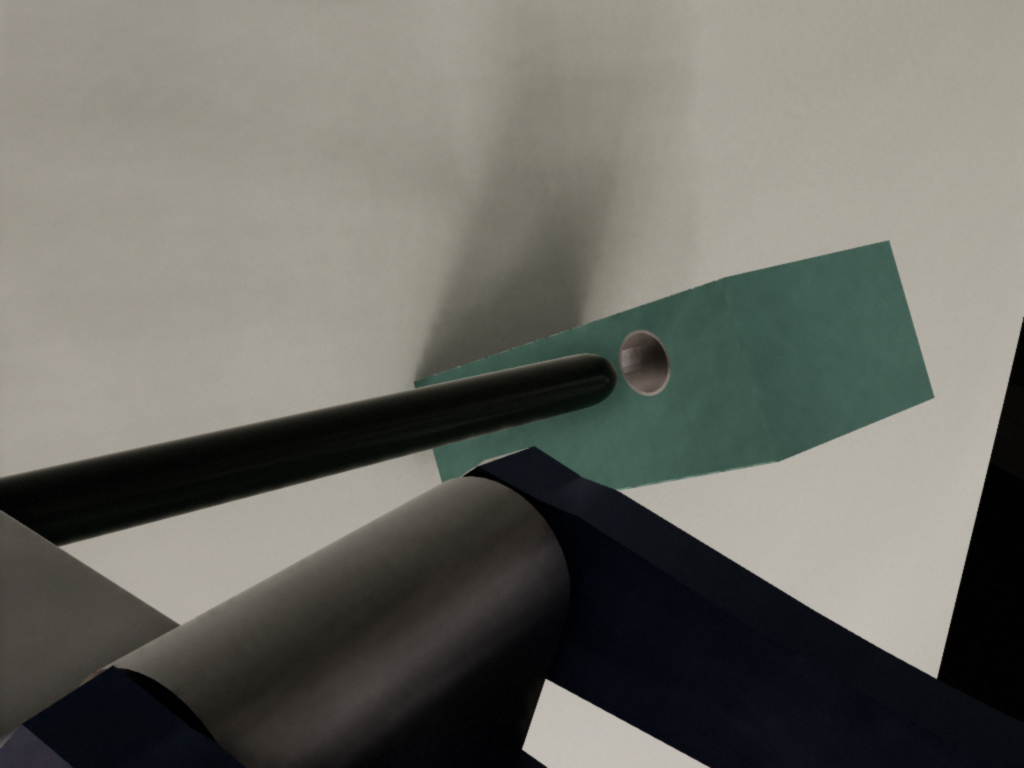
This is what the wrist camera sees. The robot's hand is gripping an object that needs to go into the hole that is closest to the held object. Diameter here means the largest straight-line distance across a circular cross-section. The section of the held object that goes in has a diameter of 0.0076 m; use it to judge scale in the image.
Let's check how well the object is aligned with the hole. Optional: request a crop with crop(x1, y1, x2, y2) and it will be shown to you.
crop(470, 220, 720, 470)
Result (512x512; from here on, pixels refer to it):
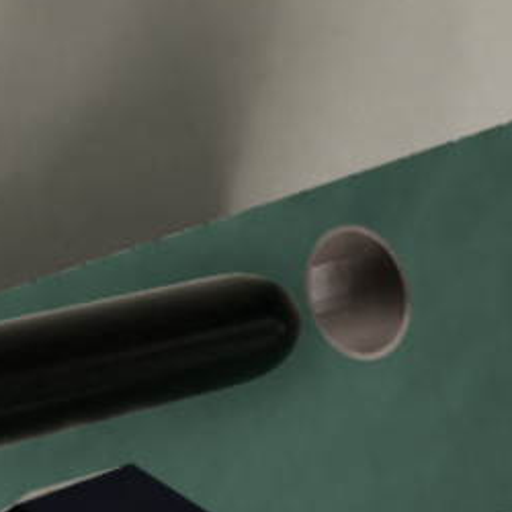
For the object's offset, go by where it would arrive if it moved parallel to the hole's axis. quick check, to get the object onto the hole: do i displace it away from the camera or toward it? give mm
toward the camera, 2.1 mm
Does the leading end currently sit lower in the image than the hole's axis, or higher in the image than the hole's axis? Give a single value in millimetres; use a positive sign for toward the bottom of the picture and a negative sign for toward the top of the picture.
0.2
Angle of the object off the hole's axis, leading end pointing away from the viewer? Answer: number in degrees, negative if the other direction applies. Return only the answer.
7
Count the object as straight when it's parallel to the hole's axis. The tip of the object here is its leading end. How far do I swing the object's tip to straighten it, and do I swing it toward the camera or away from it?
7°, toward the camera
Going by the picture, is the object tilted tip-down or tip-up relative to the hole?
tip-down
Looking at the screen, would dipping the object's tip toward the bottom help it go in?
No
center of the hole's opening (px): (356, 292)
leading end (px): (285, 316)
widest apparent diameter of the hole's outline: 125 px
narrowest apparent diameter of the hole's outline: 92 px
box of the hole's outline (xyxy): [310, 231, 405, 353]
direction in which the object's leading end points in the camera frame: [0.65, -0.15, 0.74]
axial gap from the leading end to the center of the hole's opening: 5.4 mm
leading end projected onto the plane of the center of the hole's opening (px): (336, 302)
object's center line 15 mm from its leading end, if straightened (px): (133, 359)
